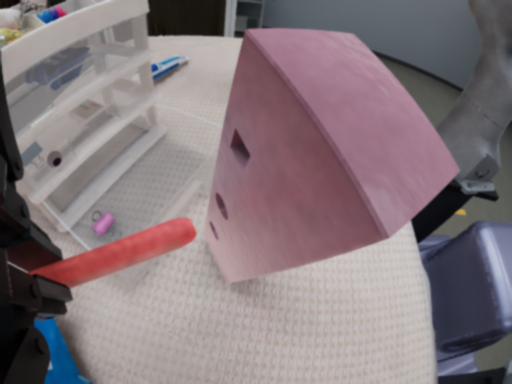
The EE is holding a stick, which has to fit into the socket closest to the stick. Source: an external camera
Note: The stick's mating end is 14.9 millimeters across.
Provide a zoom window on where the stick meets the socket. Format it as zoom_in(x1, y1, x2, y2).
zoom_in(40, 120, 250, 330)
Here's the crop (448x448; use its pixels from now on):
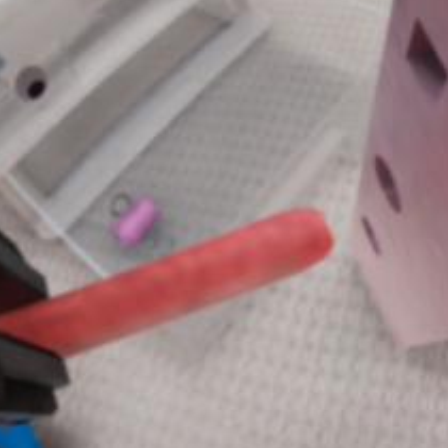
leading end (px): (326, 228)
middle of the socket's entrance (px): (387, 184)
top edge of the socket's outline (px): (375, 154)
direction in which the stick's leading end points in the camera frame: [0.86, -0.30, 0.41]
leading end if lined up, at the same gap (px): (318, 210)
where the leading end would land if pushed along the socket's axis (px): (397, 200)
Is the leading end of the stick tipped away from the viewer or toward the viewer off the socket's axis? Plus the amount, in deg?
2.5 deg away
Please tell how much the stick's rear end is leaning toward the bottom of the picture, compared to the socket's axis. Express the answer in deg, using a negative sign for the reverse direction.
-1.5
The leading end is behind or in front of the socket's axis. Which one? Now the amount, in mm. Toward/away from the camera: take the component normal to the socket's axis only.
Can't tell exactly from this view: somewhere between 9.0 mm in front and 2.0 mm behind. I'd look again from closer, or from another side.
